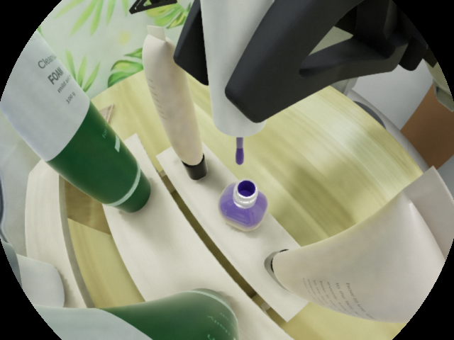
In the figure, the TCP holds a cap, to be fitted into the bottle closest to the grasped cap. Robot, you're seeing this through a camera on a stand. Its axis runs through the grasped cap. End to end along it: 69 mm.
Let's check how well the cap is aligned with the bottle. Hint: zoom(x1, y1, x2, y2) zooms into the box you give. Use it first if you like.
zoom(170, 100, 280, 210)
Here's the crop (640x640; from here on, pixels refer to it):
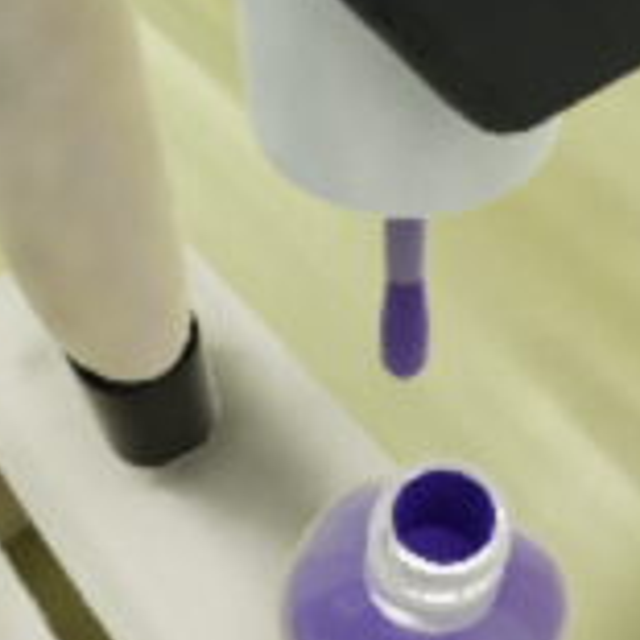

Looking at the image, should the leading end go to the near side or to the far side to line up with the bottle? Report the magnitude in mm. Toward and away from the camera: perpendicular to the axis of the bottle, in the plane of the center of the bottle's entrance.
7 mm to the near side

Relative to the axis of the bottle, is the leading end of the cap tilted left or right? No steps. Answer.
Right

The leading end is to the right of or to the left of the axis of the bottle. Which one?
Left

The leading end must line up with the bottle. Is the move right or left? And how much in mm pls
5 mm right

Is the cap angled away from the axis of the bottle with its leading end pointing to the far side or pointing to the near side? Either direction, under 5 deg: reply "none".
none
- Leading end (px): (404, 364)
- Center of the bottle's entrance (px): (443, 515)
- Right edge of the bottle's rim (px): (495, 522)
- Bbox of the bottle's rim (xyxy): [392, 469, 494, 563]
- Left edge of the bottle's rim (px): (392, 509)
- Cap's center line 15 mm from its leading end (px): (404, 245)
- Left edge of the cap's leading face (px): (379, 361)
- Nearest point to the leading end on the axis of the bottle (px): (457, 445)
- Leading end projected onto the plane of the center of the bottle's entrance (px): (398, 441)
